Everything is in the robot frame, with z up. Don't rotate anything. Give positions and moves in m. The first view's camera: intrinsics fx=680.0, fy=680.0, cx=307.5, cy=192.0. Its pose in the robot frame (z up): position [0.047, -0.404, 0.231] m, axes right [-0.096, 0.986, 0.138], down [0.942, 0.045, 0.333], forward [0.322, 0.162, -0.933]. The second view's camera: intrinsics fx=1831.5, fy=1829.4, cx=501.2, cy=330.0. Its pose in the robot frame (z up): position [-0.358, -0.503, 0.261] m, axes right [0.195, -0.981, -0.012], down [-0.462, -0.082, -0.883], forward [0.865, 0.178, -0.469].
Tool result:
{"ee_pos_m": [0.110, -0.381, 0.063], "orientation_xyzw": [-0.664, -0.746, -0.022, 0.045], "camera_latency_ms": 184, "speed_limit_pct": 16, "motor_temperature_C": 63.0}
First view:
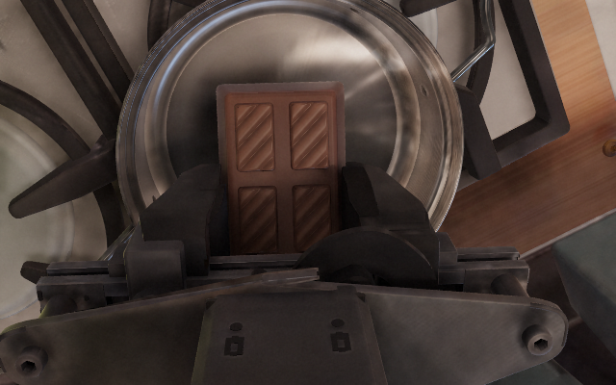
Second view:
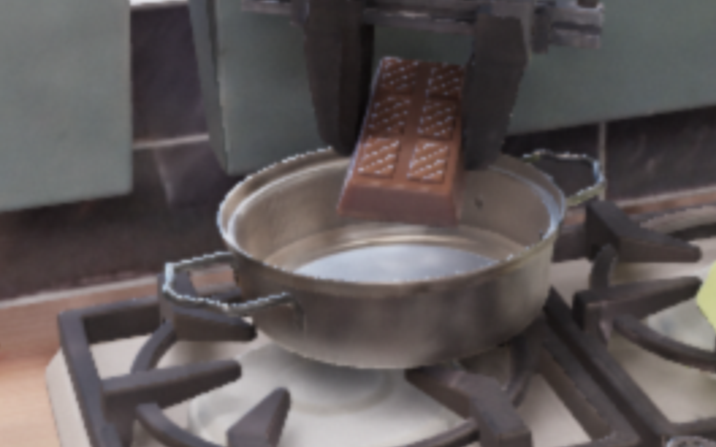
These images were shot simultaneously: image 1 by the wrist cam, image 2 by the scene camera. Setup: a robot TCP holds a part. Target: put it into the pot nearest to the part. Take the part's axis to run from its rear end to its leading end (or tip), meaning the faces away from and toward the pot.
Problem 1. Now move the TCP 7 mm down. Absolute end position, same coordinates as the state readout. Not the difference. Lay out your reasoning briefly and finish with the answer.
Now at [0.110, -0.381, 0.063]
Move by [0.000, 0.000, -0.007]
x: 0.110 + 0.000 = 0.110
y: -0.381 + 0.000 = -0.381
z: 0.063 - 0.007 = 0.056
=> [0.110, -0.381, 0.056]
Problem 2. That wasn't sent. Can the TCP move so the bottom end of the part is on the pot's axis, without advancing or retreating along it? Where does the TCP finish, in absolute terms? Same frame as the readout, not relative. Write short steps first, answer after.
Now at [0.110, -0.381, 0.063]
Move by [-0.011, 0.004, 0.000]
x: 0.110 - 0.011 = 0.099
y: -0.381 + 0.004 = -0.377
z: 0.063 + 0.000 = 0.063
=> [0.099, -0.377, 0.063]
